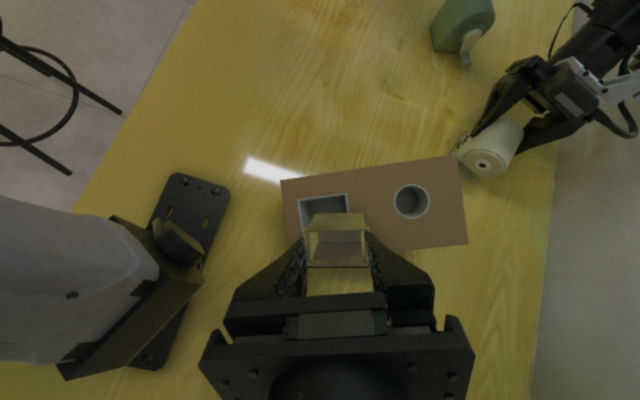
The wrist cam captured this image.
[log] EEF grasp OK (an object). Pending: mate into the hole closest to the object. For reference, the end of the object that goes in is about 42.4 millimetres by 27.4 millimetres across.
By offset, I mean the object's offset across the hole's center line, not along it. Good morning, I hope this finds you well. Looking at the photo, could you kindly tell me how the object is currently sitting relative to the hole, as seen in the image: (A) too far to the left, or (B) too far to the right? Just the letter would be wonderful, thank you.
B
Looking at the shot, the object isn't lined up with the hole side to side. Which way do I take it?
Left
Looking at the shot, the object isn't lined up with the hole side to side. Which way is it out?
Right
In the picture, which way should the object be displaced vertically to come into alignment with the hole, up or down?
Up
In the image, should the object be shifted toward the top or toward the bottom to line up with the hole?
Toward the top
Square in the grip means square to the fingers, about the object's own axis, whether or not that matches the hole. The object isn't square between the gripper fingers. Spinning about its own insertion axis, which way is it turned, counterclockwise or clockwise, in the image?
clockwise
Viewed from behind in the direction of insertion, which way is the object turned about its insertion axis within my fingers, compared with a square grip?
Clockwise
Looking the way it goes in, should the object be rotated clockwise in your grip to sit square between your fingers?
No
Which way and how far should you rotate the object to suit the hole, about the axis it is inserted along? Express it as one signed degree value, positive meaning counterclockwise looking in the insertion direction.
+6°
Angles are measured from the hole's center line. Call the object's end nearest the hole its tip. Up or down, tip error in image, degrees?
Up 8°
